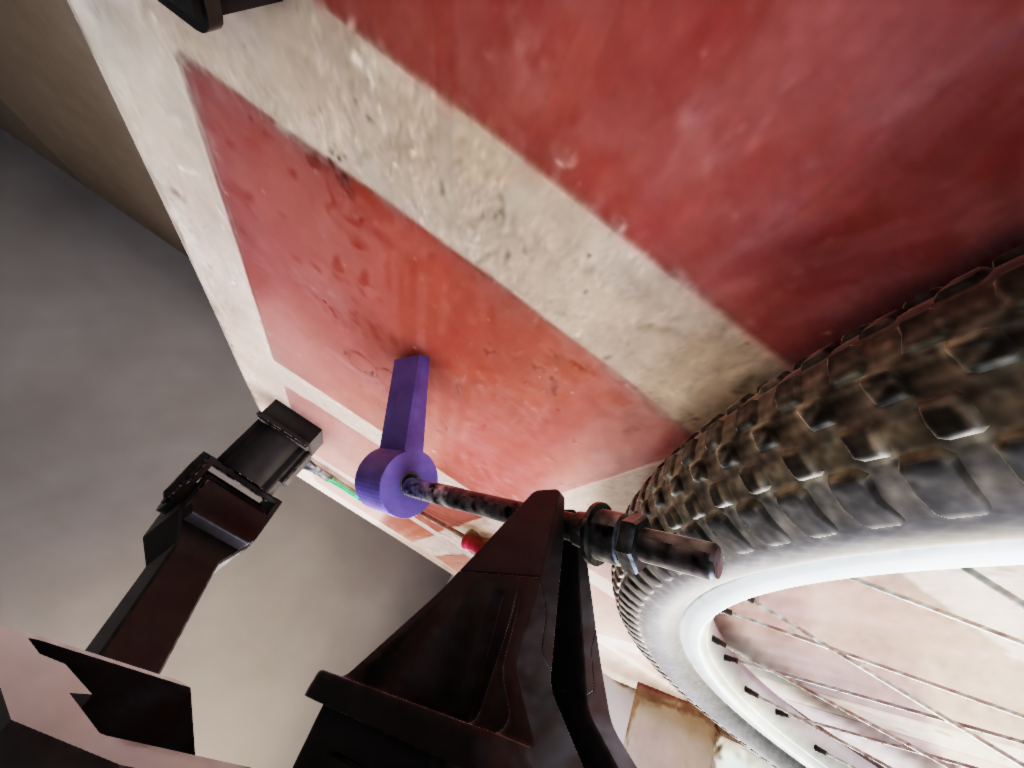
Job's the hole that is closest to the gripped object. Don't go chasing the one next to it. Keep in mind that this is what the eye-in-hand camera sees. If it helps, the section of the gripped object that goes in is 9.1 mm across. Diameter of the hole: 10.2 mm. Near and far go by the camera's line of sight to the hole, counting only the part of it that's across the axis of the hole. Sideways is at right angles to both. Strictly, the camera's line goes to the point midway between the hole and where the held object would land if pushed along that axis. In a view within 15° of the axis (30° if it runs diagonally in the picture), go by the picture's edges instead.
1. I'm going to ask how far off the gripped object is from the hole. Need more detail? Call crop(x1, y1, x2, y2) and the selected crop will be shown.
crop(360, 430, 460, 530)
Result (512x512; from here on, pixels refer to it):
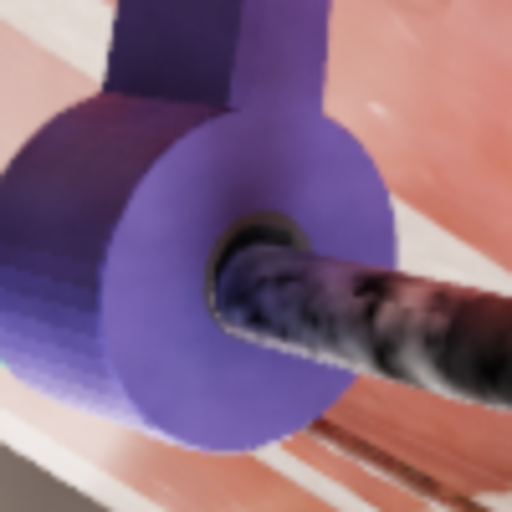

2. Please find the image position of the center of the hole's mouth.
(259, 275)

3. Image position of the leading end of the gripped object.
(248, 289)

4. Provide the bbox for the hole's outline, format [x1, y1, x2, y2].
[213, 222, 303, 328]

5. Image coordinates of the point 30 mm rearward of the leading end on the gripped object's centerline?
(432, 334)

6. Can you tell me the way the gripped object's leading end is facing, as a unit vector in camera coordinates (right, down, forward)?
[-0.73, 0.05, 0.69]

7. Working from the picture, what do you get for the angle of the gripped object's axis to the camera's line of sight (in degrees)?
33 degrees

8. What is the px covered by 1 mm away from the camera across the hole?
8.5

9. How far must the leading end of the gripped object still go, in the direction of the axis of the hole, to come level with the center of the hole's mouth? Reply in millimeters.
1 mm

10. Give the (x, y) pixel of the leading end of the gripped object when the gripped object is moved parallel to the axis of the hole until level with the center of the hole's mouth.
(241, 287)

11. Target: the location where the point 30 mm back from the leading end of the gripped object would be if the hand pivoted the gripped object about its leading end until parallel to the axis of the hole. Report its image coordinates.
(434, 332)

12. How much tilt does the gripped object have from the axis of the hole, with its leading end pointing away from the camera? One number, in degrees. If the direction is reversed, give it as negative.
0

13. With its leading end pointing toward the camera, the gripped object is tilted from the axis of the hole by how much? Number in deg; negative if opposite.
0
